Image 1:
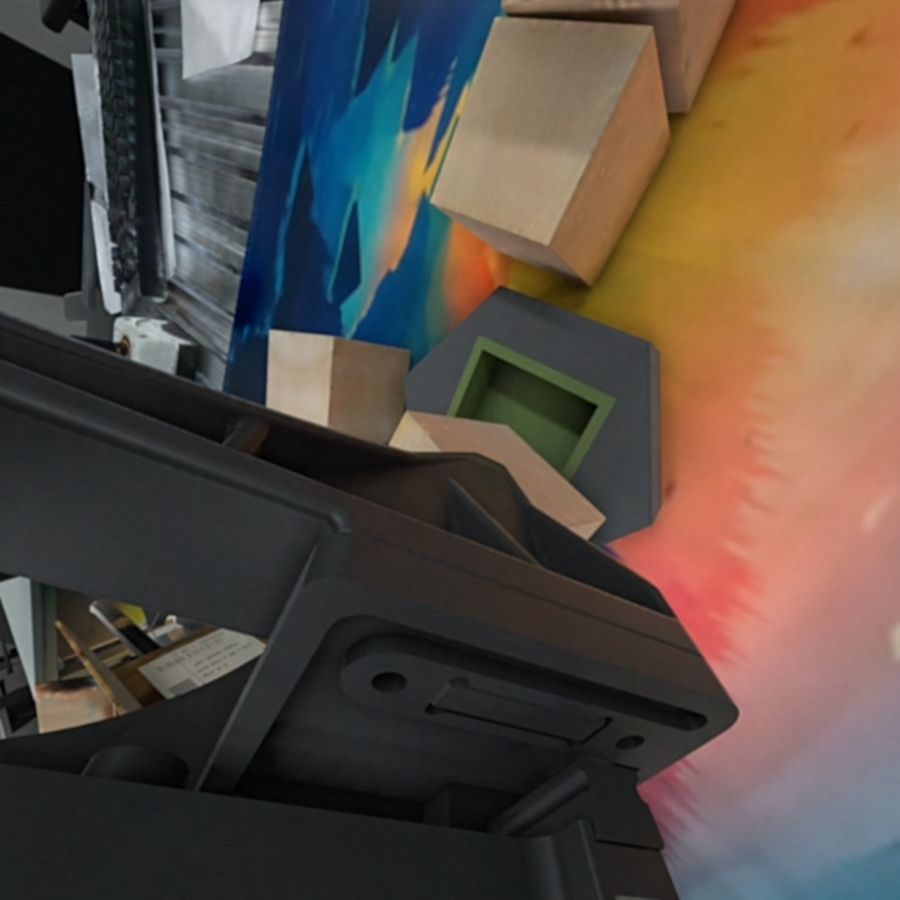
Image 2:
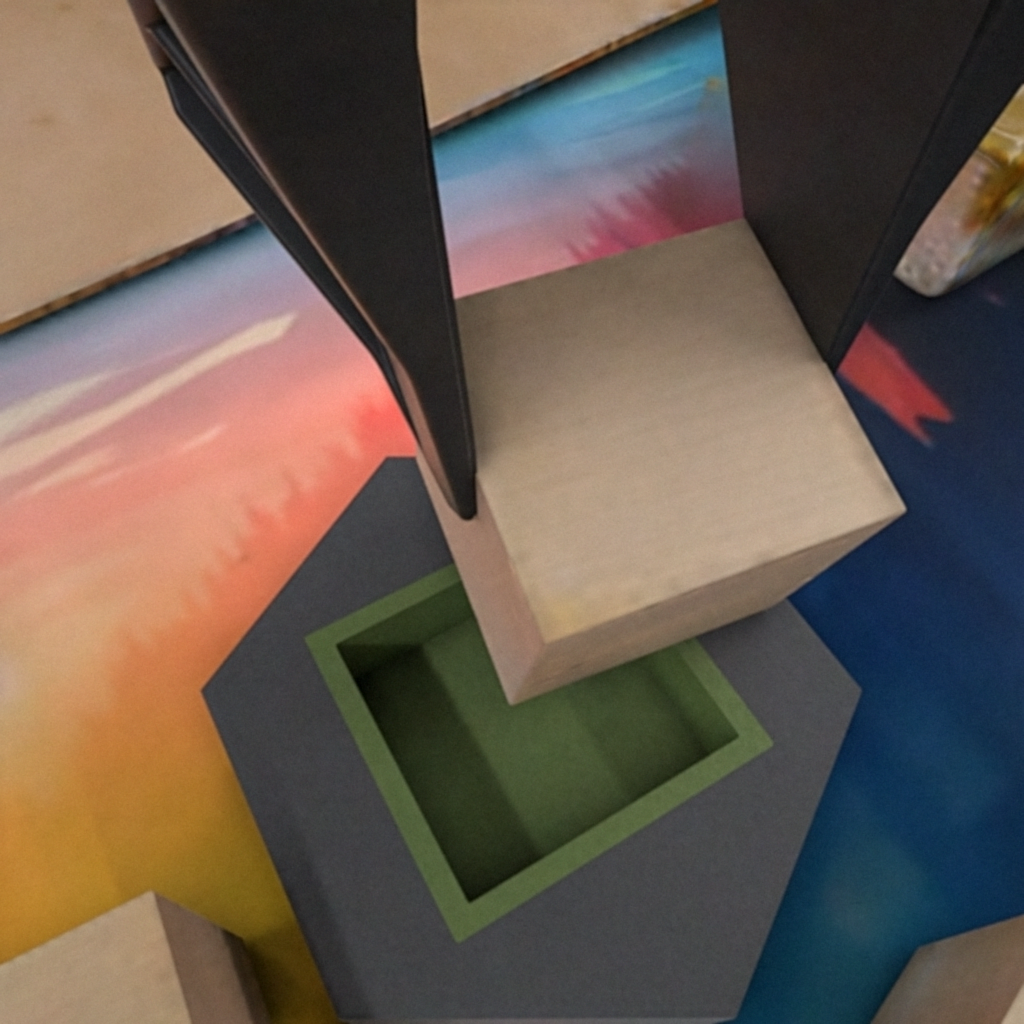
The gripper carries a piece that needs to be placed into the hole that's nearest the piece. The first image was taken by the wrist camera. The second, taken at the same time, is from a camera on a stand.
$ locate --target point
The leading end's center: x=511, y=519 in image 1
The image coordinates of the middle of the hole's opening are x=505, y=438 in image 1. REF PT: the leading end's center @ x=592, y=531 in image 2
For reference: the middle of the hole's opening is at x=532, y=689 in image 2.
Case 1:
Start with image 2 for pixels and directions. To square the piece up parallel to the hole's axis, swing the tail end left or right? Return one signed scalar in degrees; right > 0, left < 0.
-6

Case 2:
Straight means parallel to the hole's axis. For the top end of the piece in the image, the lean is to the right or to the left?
right

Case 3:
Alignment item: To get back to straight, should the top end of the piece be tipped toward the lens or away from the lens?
The top end should be tipped 11° away from the lens.

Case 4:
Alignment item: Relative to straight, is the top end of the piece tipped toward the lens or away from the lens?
The top end is tipped 11° toward the lens.

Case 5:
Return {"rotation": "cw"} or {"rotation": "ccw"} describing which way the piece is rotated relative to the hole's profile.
{"rotation": "cw"}

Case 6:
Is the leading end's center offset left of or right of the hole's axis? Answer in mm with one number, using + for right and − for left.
8.3

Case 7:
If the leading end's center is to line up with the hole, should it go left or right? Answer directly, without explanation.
Left

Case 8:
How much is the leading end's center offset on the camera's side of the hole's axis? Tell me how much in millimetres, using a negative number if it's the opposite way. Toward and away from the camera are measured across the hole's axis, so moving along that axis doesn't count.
-34.4

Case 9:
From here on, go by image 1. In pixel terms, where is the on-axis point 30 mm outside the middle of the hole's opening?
x=471, y=443

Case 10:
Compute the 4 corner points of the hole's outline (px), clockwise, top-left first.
x=482, y=348, x=598, y=405, x=529, y=529, x=435, y=462

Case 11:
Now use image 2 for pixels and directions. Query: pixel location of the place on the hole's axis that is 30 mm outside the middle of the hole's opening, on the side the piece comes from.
x=536, y=627

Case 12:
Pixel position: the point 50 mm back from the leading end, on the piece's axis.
x=644, y=429

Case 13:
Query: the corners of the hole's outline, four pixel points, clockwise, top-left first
x=334, y=644, x=582, y=519, x=740, y=736, x=468, y=904

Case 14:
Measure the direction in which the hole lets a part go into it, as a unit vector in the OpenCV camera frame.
[-0.01, 0.53, 0.85]

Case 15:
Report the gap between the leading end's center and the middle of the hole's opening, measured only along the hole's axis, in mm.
7.7 mm

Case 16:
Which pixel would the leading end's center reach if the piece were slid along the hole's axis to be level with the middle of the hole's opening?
x=589, y=548

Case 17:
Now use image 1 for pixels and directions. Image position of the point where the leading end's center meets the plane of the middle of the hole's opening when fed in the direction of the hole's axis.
x=518, y=515

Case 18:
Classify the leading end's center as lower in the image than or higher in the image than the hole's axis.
Lower

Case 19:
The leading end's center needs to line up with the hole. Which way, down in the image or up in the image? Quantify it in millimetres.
Up, 34.6 mm
